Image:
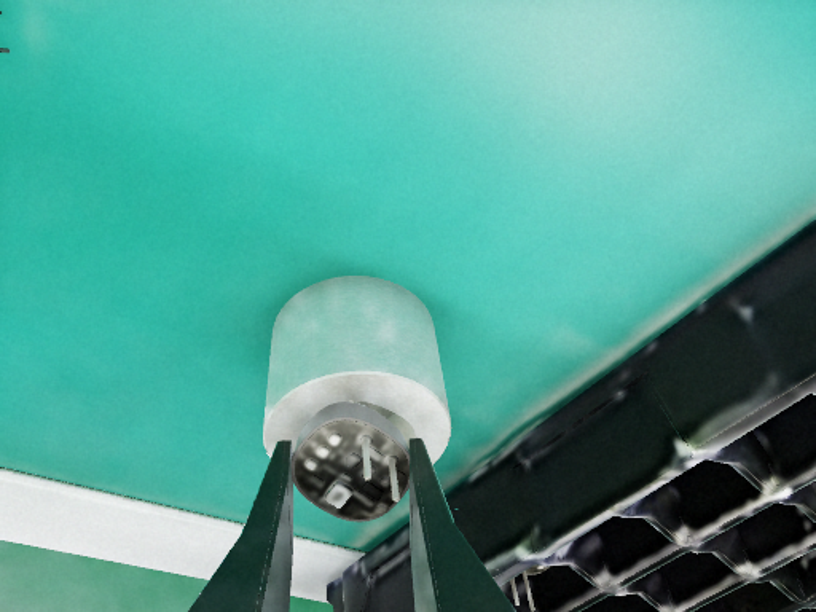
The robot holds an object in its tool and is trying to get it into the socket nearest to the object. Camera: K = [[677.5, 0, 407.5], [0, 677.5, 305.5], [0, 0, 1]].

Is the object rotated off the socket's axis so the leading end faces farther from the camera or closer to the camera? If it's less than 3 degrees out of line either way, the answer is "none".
farther
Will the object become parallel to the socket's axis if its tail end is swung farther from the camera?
yes
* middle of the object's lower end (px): (352, 448)
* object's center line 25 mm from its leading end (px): (353, 508)
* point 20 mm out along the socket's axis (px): (361, 507)
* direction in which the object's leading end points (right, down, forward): [-0.09, -0.30, 0.95]
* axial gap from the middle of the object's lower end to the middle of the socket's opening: 0.51 cm
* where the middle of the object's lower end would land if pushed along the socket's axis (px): (351, 432)
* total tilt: 22.8 degrees
